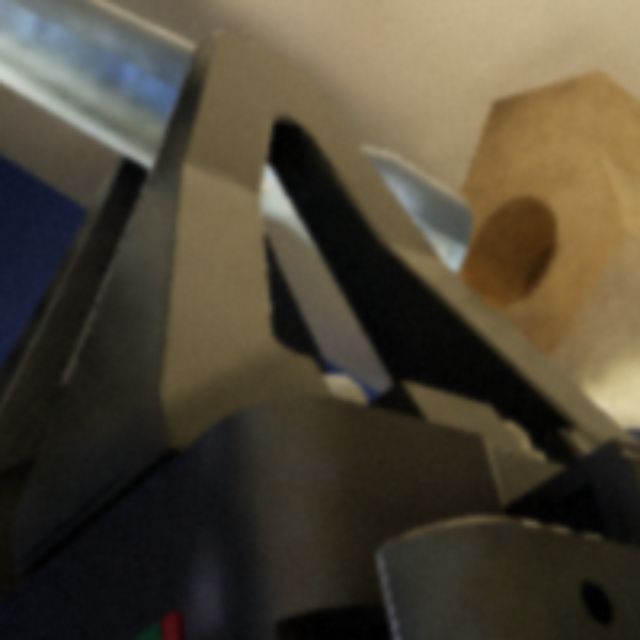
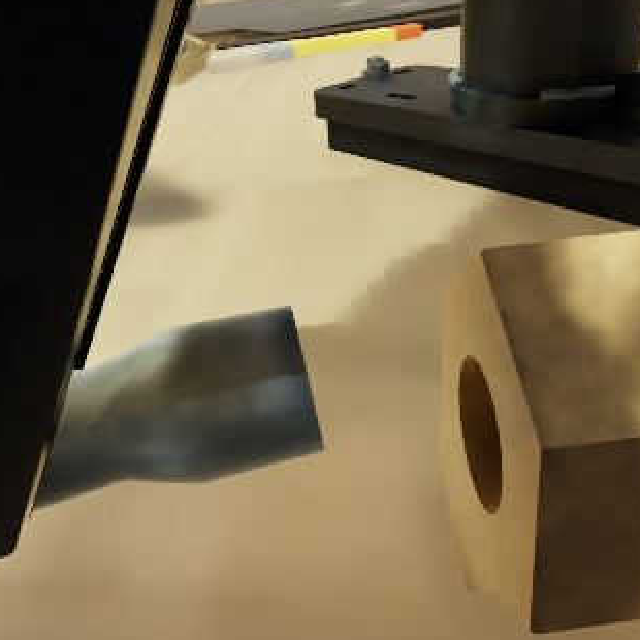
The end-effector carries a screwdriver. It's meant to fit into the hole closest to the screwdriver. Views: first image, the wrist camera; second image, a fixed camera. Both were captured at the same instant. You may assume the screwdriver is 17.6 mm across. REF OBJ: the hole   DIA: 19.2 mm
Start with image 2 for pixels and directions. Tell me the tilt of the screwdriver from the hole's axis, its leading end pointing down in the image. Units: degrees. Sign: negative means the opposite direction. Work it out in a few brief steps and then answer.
Leading end at (307, 378)
20 mm back along its center line: (130, 419)
If it were straight, that would be at (128, 400)
The difference has a component of 19.6 px down in the image
At about 9.03 px/mm, that's 19.6 / 9.03 = 2.2 mm
Its tail end leans asin(2.2 / 20) = 6° that way, so its leading end points up in the image
Answer: -6

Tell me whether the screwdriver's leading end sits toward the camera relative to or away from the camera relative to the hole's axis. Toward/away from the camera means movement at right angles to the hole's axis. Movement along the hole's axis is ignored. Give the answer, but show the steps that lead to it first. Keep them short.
Image 2: leading end at (307, 378), hole at (478, 433)
Image 1: leading end at (433, 250), hole at (509, 251)
Let g be the gap along the axis, d the offset away from image 2's camera, and s the offset downward in image 2
s ≈ -8.9 mm
In image 2 it looks 17.8 mm out along the axis: 0.97 g + 0.22 d + 0.01 s = 17.8
In image 1 it looks 5.3 mm across the axis (down is positive): -1.0 d = 5.3
Solving: g = 19.6 mm, d = -5.3 mm
Answer: toward

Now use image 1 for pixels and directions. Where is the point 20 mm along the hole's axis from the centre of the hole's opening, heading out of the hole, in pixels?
(419, 198)

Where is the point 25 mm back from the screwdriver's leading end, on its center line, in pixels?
(291, 172)

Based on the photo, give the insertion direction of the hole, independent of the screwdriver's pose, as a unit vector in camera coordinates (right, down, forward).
[0.74, 0.45, 0.50]

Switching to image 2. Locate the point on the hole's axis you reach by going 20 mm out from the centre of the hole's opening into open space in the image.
(314, 454)

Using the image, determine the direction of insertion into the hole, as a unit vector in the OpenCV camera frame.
[0.99, -0.12, 0.05]

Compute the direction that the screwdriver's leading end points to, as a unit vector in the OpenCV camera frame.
[0.97, -0.23, 0.07]

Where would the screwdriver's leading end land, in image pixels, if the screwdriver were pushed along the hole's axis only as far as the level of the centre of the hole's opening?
(478, 357)

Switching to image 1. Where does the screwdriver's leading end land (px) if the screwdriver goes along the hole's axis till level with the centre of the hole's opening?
(524, 301)
